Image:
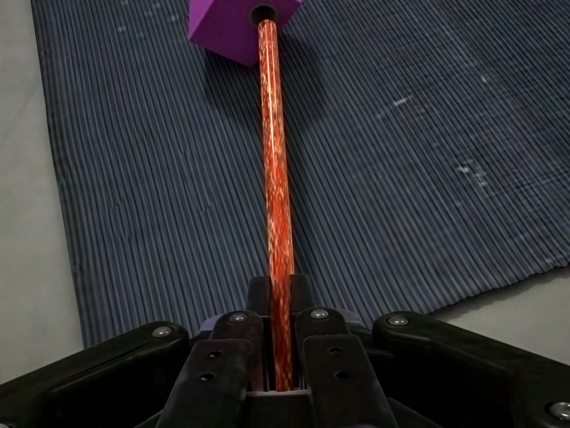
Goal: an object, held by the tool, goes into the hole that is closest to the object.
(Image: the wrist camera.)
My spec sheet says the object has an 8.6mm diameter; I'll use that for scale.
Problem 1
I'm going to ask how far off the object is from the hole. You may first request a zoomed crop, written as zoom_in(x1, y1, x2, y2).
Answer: zoom_in(220, 0, 320, 100)
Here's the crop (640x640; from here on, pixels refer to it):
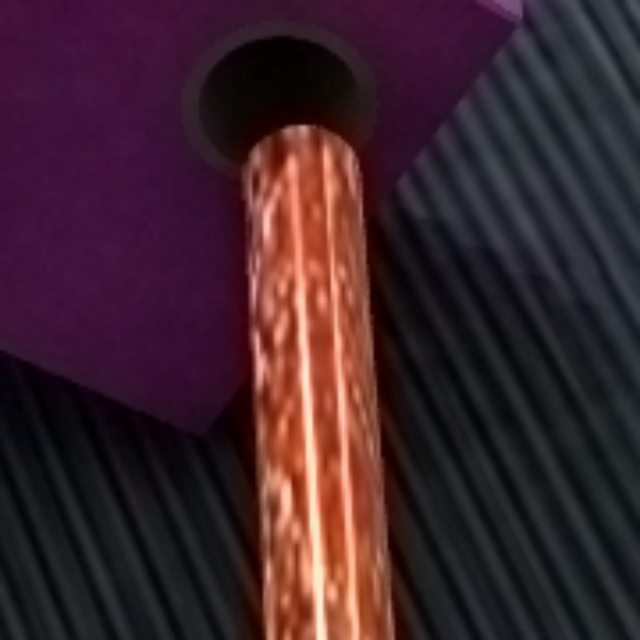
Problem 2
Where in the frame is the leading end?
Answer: [301, 170]
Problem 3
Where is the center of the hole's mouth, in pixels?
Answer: [280, 106]
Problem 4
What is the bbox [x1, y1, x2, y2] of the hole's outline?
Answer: [198, 36, 361, 173]
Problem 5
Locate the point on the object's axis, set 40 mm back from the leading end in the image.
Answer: [325, 561]
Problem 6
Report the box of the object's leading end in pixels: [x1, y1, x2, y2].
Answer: [243, 121, 359, 218]
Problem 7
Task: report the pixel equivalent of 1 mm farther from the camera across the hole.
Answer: 11.1
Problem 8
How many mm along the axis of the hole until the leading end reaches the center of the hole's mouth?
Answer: 10.0 mm
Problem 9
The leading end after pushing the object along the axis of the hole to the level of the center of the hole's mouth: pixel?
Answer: [294, 82]
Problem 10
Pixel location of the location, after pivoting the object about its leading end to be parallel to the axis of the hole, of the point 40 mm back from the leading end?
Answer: [332, 566]
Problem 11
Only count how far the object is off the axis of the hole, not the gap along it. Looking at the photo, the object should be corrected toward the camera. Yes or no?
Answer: No
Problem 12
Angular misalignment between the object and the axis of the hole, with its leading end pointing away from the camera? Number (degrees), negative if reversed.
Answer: 0.8
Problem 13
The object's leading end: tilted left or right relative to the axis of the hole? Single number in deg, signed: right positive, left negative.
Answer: 0.7
